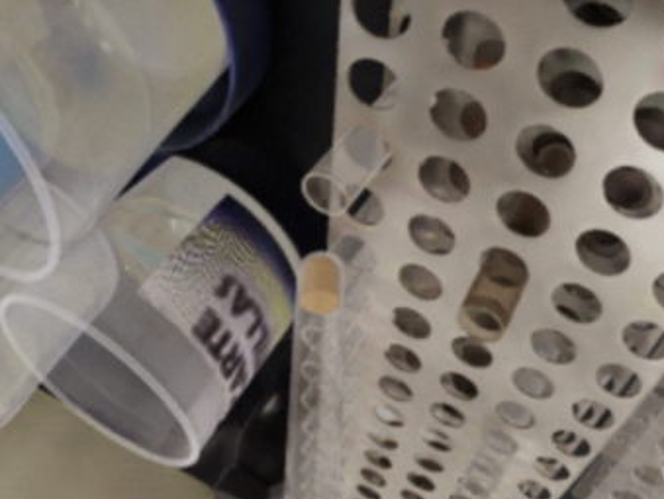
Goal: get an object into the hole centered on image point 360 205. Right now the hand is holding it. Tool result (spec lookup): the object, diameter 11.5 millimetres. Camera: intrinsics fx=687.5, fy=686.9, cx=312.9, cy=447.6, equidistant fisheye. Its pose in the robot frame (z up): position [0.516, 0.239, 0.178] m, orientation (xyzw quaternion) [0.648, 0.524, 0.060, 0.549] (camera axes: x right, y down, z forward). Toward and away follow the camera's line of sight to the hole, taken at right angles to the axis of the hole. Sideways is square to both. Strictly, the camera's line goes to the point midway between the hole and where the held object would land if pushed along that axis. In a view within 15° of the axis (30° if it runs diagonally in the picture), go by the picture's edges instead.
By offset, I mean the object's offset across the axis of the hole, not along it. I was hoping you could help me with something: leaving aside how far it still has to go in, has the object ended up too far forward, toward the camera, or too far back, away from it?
back

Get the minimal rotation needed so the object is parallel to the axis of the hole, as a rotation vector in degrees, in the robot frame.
[22, -18, 0]

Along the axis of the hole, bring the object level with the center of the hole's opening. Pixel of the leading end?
(350, 219)

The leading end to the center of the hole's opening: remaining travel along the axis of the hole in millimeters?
15 mm

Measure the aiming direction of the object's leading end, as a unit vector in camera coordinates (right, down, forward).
[0.04, -0.92, 0.38]

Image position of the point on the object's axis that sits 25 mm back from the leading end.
(318, 342)

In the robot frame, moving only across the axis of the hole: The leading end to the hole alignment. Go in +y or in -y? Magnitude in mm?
5 mm +y

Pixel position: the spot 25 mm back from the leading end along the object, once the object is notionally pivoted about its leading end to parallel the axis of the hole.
(267, 326)

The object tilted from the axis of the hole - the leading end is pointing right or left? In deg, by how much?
27° left

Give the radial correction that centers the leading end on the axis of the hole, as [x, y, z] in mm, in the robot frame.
[-4.2, 5.5, 0.0]

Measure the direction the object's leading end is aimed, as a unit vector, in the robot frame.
[-0.30, -0.36, -0.88]

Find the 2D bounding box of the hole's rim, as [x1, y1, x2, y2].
[338, 184, 383, 225]

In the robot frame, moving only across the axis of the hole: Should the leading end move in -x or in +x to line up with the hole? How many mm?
4 mm -x

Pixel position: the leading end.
(321, 256)
